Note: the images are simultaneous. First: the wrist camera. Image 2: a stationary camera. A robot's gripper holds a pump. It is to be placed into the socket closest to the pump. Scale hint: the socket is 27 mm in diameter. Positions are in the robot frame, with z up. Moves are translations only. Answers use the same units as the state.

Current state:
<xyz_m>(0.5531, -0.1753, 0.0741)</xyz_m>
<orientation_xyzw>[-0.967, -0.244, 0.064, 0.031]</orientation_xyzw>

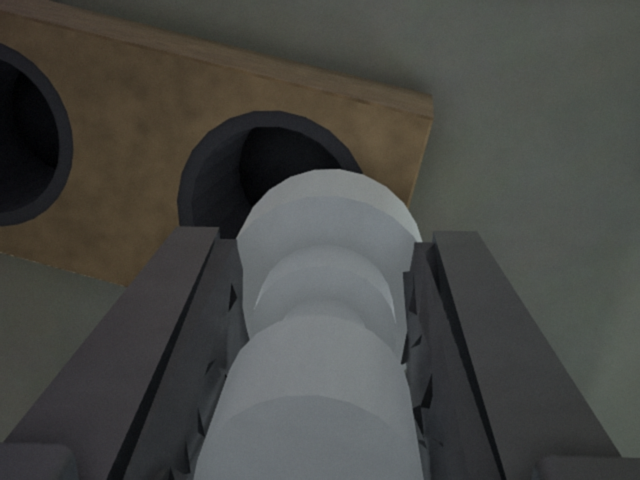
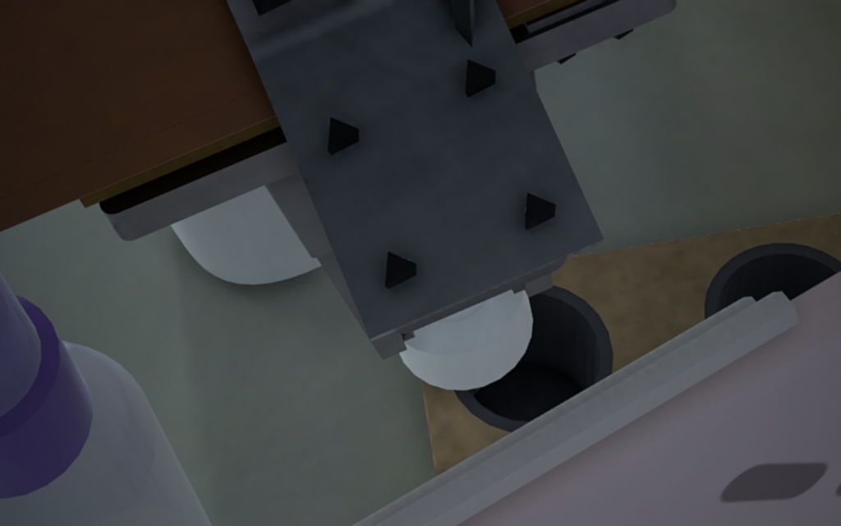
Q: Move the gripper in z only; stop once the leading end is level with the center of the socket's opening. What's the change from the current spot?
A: (0.0000, 0.0000, -0.0183)
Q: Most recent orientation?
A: [-0.967, -0.244, 0.064, 0.031]
